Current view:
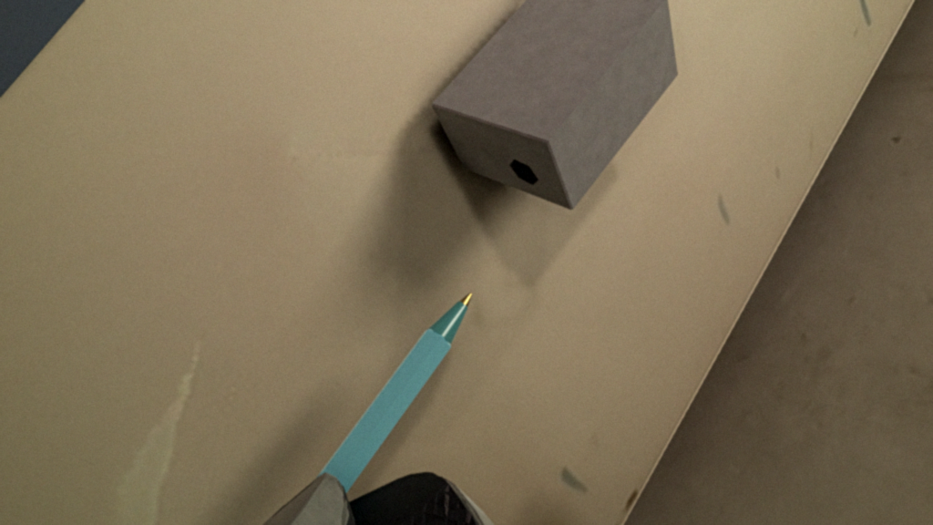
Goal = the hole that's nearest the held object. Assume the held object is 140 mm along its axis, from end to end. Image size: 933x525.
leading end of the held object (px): (470, 294)
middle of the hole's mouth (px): (523, 172)
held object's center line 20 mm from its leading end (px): (423, 359)
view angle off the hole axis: 65 degrees
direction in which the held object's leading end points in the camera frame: [0.56, -0.75, 0.34]
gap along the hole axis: 32.4 mm
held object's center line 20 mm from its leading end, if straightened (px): (419, 357)
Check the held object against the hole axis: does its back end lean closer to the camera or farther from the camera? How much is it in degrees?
4 degrees closer
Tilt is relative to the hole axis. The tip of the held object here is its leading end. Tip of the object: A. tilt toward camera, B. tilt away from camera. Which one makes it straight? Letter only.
A
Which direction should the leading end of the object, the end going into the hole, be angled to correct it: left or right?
right
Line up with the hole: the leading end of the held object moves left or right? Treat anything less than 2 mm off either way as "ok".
left
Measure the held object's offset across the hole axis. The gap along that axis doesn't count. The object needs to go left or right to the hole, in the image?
Left
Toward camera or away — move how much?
4.0 mm toward the camera.
